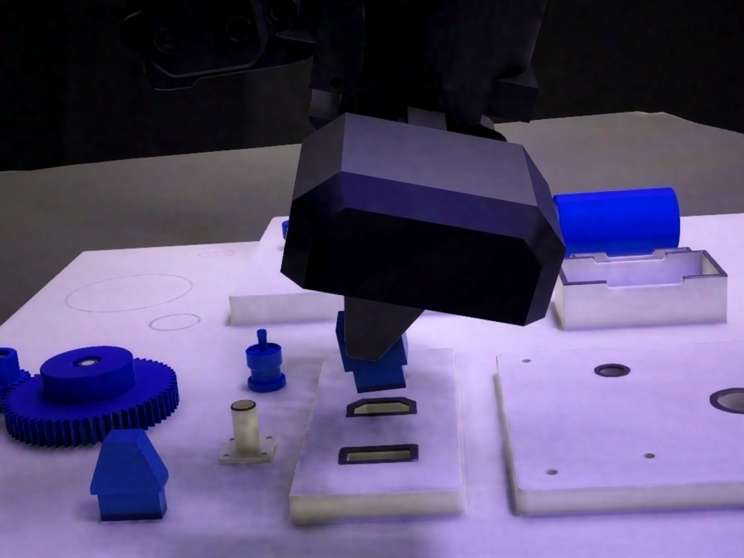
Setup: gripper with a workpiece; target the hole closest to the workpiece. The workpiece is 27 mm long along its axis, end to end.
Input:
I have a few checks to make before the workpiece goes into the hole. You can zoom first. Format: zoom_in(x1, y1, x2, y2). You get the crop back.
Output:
zoom_in(320, 330, 430, 440)
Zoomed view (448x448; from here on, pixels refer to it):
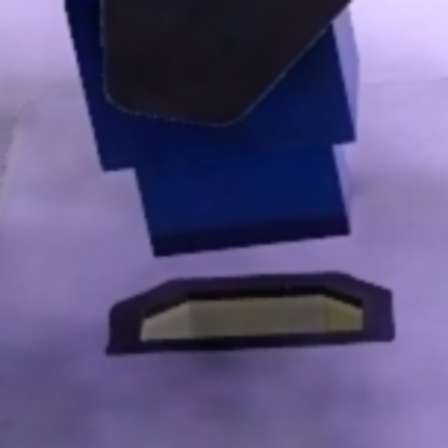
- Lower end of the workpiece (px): [253, 218]
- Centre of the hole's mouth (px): [252, 311]
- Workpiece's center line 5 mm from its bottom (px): [243, 168]
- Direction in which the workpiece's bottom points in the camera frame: [0.18, 0.85, 0.49]
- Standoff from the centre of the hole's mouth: 8.3 mm
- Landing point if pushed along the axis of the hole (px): [260, 310]
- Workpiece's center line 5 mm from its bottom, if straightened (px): [249, 161]

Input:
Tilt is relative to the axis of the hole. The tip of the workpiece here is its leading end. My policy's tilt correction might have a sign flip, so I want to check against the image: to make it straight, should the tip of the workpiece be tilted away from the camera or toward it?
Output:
The tip should be tilted toward the camera.

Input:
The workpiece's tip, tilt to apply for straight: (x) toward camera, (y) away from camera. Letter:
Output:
x

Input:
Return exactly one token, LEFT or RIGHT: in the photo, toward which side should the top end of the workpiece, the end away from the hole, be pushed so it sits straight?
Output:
RIGHT

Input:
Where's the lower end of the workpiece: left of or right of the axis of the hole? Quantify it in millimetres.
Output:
0.7 mm right

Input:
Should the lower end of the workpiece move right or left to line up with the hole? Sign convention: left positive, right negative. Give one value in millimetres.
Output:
0.7
